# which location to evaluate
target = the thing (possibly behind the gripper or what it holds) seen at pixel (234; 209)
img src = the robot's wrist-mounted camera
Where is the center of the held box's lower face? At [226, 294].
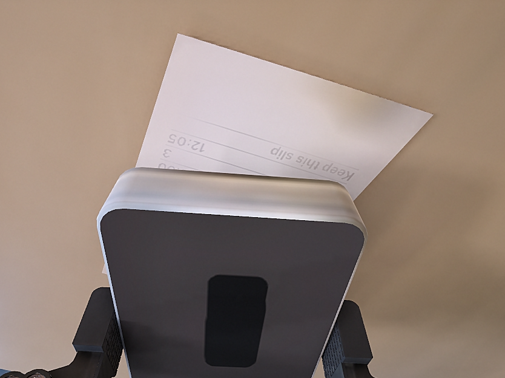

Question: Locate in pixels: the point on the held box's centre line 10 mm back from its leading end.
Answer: [225, 319]

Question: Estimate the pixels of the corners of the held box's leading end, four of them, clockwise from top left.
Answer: [114, 163], [355, 180], [293, 372], [145, 365]

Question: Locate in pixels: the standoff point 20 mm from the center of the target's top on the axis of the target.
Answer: [232, 242]

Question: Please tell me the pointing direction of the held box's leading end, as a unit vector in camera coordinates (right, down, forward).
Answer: [0.00, -0.61, 0.79]

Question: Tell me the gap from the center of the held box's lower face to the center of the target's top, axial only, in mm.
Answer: 38.6

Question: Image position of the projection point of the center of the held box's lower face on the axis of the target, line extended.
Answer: [229, 282]

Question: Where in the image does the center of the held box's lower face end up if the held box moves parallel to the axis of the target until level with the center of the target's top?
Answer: [232, 221]

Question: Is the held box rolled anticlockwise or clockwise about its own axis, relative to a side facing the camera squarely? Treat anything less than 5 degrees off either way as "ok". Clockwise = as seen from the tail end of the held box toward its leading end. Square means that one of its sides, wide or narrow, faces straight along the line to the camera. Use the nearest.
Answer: ok

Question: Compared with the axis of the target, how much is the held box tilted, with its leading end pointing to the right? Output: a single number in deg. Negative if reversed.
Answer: -2

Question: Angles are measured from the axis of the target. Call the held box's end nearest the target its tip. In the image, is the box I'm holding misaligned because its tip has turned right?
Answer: No

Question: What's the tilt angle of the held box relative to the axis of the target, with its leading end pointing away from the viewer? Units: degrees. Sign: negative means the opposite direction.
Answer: 2

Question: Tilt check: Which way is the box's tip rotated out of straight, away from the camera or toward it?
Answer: The tip is rotated 2° away from the camera.

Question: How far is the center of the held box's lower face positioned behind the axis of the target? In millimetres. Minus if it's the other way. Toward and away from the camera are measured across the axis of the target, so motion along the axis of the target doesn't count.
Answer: 6.0
